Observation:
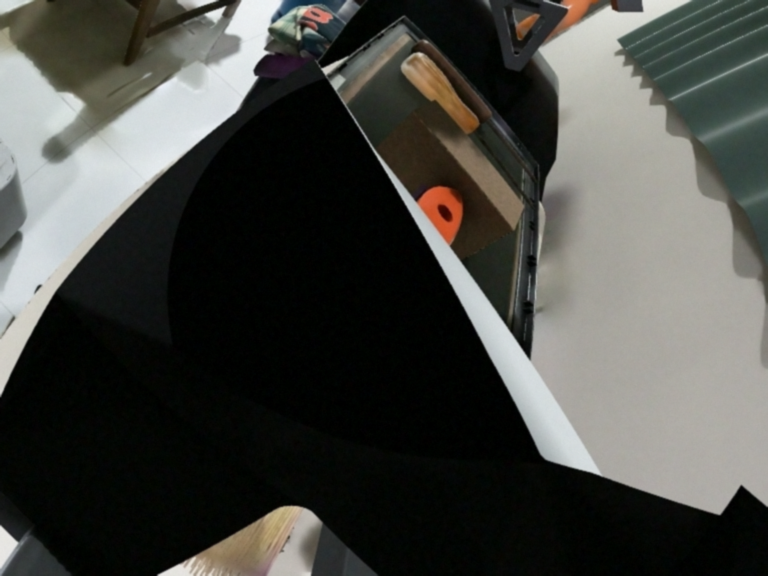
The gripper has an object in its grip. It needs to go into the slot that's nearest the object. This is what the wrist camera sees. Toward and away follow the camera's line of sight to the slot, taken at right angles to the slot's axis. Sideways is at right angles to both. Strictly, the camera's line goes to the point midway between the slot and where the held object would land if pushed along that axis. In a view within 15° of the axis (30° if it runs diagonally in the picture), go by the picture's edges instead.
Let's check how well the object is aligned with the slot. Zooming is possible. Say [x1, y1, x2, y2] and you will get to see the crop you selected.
[390, 130, 540, 280]
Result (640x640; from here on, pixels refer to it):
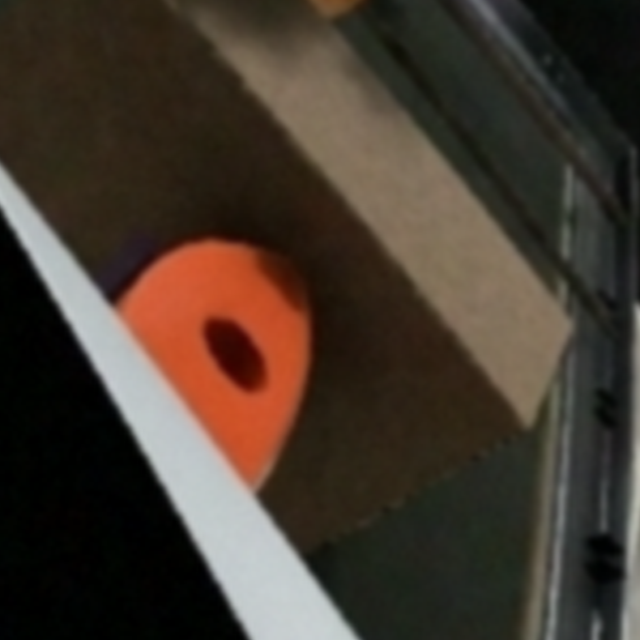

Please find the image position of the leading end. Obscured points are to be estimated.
[277, 284]

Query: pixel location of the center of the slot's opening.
[186, 351]

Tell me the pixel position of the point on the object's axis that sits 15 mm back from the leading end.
[228, 340]

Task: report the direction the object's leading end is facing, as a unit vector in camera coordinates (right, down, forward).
[0.49, -0.58, 0.65]

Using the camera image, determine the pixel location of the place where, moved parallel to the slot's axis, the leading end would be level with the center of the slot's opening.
[277, 284]

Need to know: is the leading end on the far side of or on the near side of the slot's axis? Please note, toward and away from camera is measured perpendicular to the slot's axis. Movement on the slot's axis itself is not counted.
Near side

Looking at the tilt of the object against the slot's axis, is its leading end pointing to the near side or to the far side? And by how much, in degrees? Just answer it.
Near side, 1 degree

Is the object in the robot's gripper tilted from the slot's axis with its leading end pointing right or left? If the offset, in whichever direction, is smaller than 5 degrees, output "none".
none
